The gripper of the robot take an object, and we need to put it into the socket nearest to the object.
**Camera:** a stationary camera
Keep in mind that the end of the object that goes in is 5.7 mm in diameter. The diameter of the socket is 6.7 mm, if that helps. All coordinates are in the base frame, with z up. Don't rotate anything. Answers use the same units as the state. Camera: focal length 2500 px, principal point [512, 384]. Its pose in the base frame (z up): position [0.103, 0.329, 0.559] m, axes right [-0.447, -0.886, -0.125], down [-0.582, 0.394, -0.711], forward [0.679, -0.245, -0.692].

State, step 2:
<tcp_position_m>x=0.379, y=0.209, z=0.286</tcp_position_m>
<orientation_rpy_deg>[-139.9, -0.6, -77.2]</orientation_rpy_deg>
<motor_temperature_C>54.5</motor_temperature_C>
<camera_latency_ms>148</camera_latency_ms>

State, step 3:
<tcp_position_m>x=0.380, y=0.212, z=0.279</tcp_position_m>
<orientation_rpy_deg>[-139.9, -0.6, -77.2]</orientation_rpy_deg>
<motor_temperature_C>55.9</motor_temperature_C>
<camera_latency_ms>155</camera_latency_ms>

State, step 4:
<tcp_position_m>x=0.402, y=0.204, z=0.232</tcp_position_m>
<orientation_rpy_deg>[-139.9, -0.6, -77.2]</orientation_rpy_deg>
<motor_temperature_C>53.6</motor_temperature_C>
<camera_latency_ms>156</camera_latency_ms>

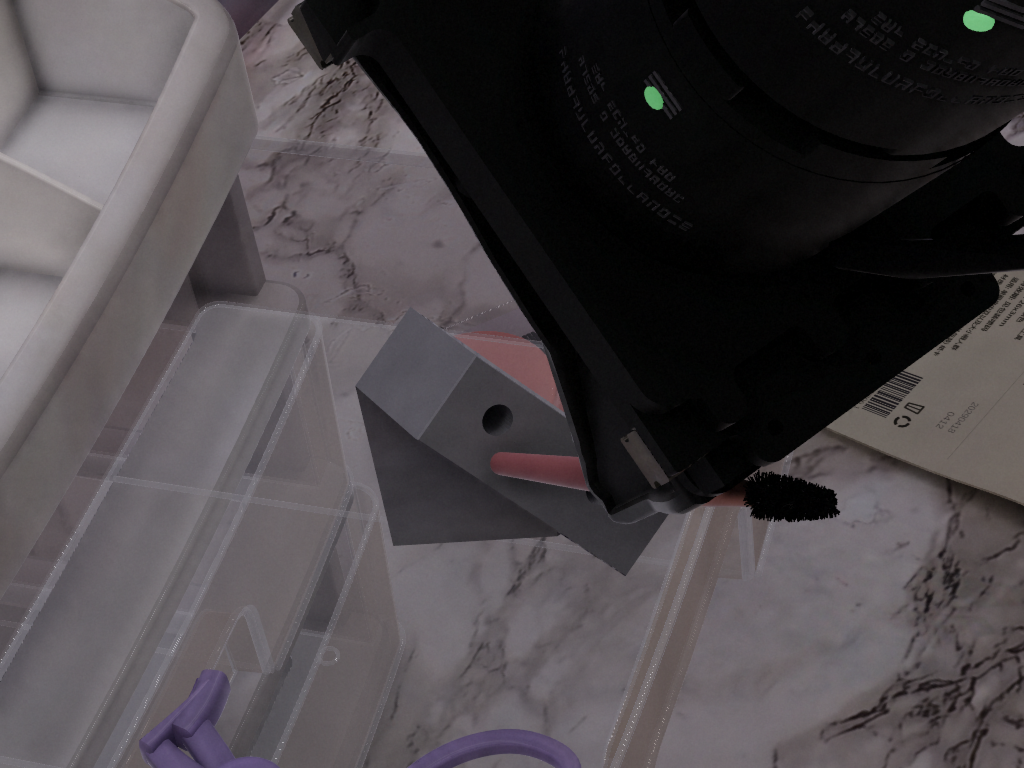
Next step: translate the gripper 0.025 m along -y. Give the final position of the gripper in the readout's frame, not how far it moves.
x=0.402, y=0.179, z=0.232
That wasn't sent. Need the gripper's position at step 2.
x=0.379, y=0.209, z=0.286
